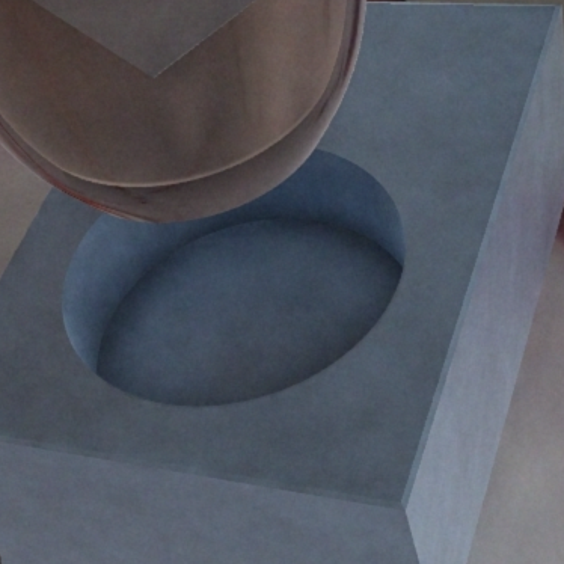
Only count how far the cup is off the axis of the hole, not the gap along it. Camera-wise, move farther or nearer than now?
Farther
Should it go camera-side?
No.
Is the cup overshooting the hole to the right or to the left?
right
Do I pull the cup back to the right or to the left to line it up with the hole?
left
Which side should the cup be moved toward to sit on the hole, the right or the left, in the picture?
left
